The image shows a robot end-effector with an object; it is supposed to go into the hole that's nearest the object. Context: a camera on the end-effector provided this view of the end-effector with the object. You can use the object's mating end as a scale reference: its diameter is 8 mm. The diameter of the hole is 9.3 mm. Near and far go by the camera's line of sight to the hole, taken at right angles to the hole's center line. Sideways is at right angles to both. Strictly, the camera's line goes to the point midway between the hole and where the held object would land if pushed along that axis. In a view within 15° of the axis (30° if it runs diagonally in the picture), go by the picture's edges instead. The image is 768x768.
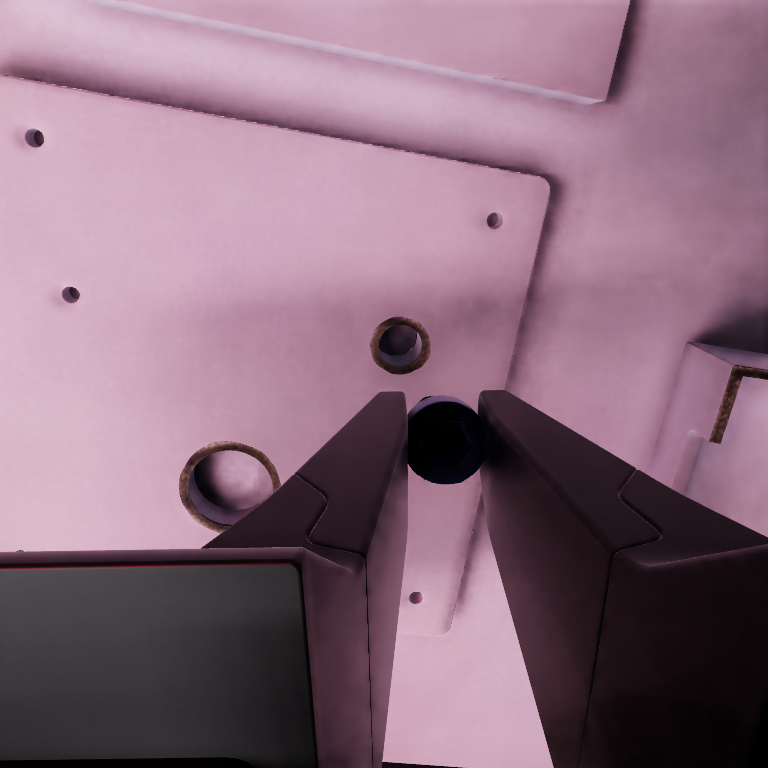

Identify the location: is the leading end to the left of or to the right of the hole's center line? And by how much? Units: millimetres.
right, 0.3 mm
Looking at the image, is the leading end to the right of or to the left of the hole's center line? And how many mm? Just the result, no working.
right, 0.3 mm
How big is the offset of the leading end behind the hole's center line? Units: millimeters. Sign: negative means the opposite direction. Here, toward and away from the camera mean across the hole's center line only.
8.5
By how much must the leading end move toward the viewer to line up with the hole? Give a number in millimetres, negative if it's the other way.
8.5
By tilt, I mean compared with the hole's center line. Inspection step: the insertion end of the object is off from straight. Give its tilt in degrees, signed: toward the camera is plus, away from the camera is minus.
-13°
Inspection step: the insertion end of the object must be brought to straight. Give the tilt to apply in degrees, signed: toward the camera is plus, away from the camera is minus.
13°
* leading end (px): (433, 416)
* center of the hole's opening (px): (400, 346)
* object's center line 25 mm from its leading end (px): (444, 440)
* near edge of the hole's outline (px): (391, 326)
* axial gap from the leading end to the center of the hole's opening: 23.6 mm
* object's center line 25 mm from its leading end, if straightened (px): (457, 472)
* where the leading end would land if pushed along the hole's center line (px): (417, 380)
